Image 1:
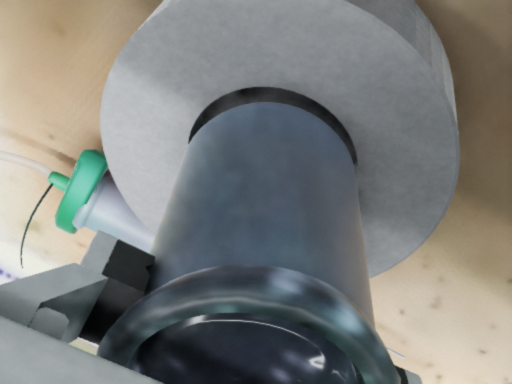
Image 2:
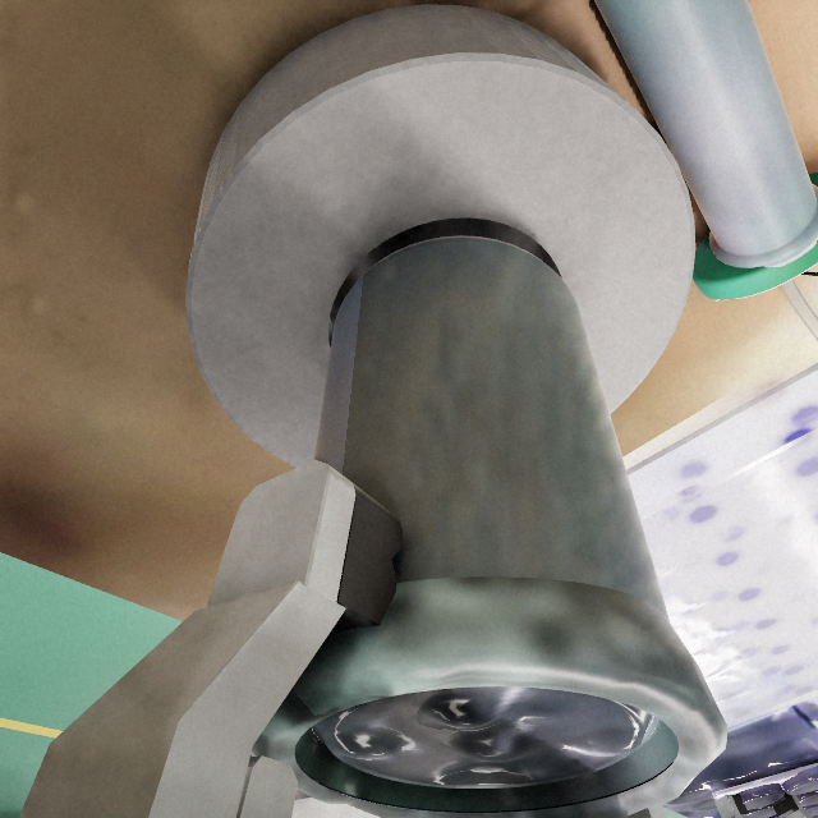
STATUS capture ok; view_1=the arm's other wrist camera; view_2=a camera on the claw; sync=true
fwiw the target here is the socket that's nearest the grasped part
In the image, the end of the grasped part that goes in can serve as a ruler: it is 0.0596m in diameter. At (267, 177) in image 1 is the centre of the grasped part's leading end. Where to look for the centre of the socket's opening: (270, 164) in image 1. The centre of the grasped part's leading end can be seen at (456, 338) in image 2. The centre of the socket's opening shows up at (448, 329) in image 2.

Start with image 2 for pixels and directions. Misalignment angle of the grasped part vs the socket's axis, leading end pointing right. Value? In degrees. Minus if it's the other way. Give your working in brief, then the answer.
Leading end at (456, 338)
50 mm back along its center line: (466, 503)
If it were straight, that would be at (507, 496)
The difference has a component of 41.4 px left
At about 5.26 px/mm, that's 41.4 / 5.26 = 7.9 mm
Its tail end leans asin(7.9 / 50) = 9° that way, so its leading end points right
So: 9
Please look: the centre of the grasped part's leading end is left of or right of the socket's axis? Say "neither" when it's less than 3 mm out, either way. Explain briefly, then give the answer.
Leading end at (456, 338), socket at (448, 329)
Gap along the axis ≈ 6.0 mm
Pushed straight in, it lands at (451, 324)
Its miss has a component of 3.9 px right
Scale that way ≈ 3.98 px/mm
Offset = 3.9 / 3.98 = 1.0 mm
So: neither
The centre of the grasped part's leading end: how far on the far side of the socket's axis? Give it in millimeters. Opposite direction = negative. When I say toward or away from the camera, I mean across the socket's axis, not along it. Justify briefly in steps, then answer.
Image 2: leading end at (456, 338), socket at (448, 329)
Image 1: leading end at (267, 177), socket at (270, 164)
Let g be the gap along the axis, d the offset away from image 2's camera, and s the offset to the right in image 2
s ≈ 1.0 mm
In image 2 it looks 2.7 mm out along the axis: 0.62 g + 0.79 d = 2.7
In image 1 it looks 4.8 mm out along the axis: 0.59 g - 0.47 d + 0.66 s = 4.8
Solving: g = 6.0 mm, d = -1.3 mm
So: -1.3
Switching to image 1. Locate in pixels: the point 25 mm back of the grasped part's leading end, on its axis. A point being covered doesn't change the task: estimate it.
(263, 218)
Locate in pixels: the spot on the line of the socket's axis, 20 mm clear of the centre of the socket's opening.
(259, 198)
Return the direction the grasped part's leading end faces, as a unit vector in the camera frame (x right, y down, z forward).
[0.07, -0.53, 0.84]
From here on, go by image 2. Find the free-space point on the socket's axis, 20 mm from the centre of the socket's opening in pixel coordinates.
(465, 380)
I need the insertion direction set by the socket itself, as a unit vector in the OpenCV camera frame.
[-0.15, -0.68, 0.72]
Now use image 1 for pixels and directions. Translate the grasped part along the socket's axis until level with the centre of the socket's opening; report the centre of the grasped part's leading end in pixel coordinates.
(270, 168)
